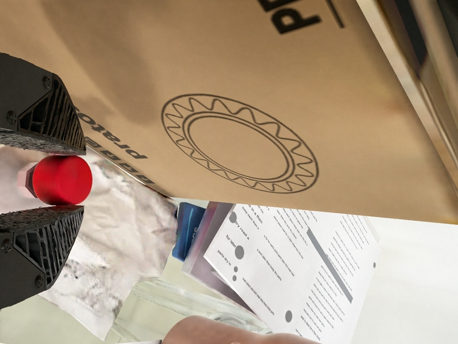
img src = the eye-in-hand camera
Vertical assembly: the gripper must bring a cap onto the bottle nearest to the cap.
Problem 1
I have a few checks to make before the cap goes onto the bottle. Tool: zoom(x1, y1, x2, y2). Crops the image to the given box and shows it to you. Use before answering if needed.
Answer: zoom(0, 110, 100, 210)
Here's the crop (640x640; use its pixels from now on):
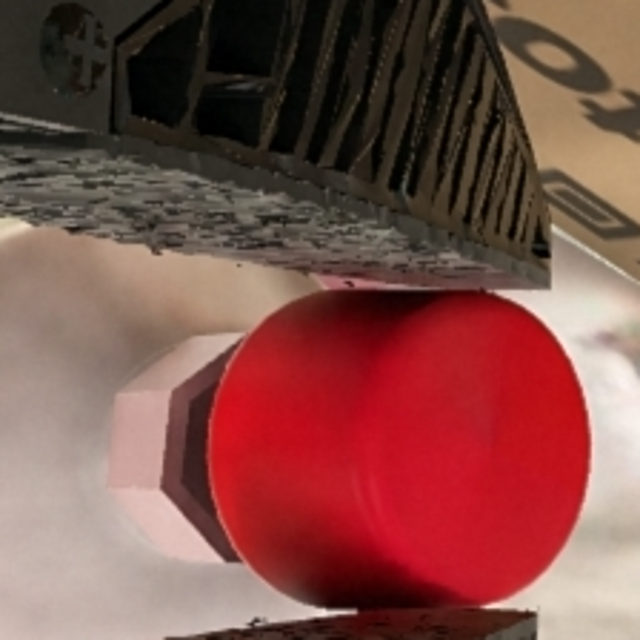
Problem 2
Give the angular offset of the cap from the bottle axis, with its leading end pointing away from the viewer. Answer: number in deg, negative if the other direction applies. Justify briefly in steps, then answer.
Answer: If it were straight, the cap would be seen about 22° from end-on
It's seen about 44° from end-on
Its back end leans 44 - 22 = 22° away from the viewer, so its leading end points toward the viewer
Answer: -22
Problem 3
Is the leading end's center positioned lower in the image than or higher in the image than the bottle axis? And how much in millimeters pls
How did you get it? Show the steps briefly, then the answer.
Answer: Leading end at [330, 449], bottle at [287, 449]
Gap along the axis ≈ 7.3 mm
Pushed straight on, it lands at [291, 448]
Its miss has a component of 0.5 px toward the top of the picture
Scale that way ≈ 13.01 px/mm
Offset = 0.5 / 13.01 = 0.0 mm
Answer: 0.0 mm
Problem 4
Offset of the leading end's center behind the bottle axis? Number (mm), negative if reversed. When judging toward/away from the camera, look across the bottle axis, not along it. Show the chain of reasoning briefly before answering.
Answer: Leading end at [330, 449], bottle at [287, 449]
Gap along the axis ≈ 7.3 mm
Pushed straight on, it lands at [291, 448]
Its miss has a component of 3.6 px away from the viewer
Scale that way ≈ 13.35 px/mm
Offset = 3.6 / 13.35 = 0.3 mm
Answer: 0.3
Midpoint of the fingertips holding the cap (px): [488, 449]
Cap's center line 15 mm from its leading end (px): [486, 448]
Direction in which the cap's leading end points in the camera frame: [-0.93, 0.01, 0.37]
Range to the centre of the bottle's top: 21.2 cm
